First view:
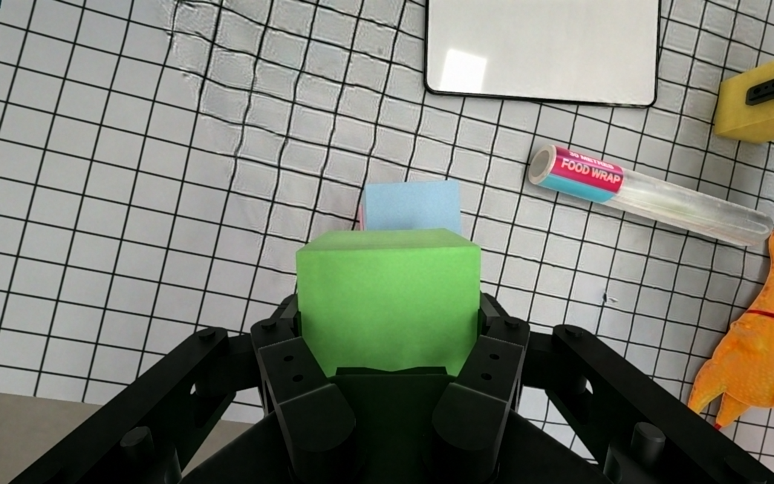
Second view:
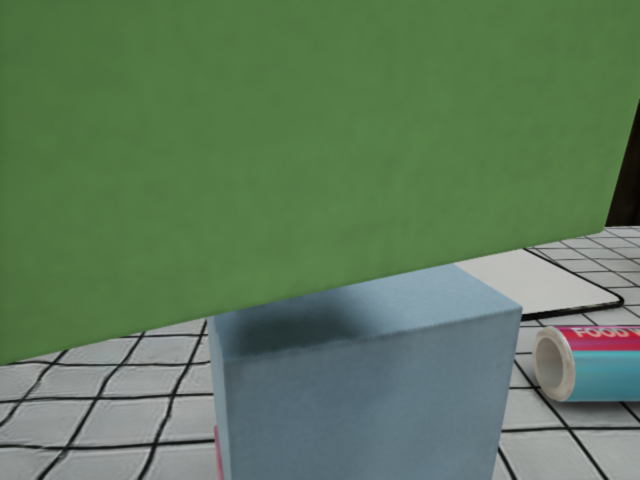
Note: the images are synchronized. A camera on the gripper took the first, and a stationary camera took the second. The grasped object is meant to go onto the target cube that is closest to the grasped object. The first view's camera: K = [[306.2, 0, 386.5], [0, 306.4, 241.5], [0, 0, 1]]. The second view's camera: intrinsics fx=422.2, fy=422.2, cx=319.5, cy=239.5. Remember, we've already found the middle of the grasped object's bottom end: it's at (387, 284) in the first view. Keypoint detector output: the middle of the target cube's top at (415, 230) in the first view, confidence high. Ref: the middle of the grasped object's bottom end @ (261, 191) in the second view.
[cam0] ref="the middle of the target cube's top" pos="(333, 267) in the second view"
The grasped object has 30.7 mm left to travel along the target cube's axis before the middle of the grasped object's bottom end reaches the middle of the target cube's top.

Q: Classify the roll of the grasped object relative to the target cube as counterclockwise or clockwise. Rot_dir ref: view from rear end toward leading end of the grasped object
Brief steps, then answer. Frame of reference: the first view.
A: Across its leading end, its midline runs from (329, 286) to (445, 283)
Matched to the target cube, that would run from (330, 288) to (445, 281)
So it's rolled about 2° clockwise
Final answer: Clockwise

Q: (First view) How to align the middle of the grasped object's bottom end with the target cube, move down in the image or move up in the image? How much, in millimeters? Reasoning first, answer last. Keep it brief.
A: Leading end at (387, 284), target cube at (415, 230)
Gap along the axis ≈ 30.7 mm
Pushed straight on, it lands at (382, 277)
Its miss has a component of 46.7 px down in the image
Scale that way ≈ 1.37 px/mm
Offset = 46.7 / 1.37 = 34.1 mm
Final answer: 34.1 mm up

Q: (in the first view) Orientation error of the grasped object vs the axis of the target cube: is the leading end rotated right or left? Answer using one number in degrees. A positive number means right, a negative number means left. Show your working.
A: Leading end at (387, 284)
50 mm back along its center line: (389, 315)
If it were straight, that would be at (400, 302)
The difference has a component of 10.3 px left
At about 2.12 px/mm, that's 10.3 / 2.12 = 4.9 mm
Its rear end leans asin(4.9 / 50) = 6° that way, so its leading end points right
Final answer: 6

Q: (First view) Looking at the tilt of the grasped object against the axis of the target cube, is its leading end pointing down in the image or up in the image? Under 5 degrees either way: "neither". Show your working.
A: Leading end at (387, 284)
50 mm back along its center line: (389, 315)
If it were straight, that would be at (400, 302)
The difference has a component of 12.7 px down in the image
At about 2.13 px/mm, that's 12.7 / 2.13 = 6.0 mm
Its rear end leans asin(6.0 / 50) = 7° that way, so its leading end points up in the image
Final answer: Up

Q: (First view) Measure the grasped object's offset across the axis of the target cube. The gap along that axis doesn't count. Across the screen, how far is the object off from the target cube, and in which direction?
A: 24.0 mm to the left
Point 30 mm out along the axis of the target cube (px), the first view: (425, 230)
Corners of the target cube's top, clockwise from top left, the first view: (363, 183), (459, 179), (464, 275), (370, 283)
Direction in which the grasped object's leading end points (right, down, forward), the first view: [-0.02, -0.15, 0.99]
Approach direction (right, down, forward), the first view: [-0.11, -0.03, 0.99]
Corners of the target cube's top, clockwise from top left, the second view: (196, 240), (386, 221), (529, 306), (220, 364)
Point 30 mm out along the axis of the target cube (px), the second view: (335, 161)
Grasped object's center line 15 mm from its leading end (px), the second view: (250, 102)
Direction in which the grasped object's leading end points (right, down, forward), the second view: [0.05, 0.89, 0.46]
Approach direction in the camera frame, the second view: [-0.01, 0.94, 0.33]
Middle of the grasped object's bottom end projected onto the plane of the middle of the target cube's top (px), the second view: (267, 344)
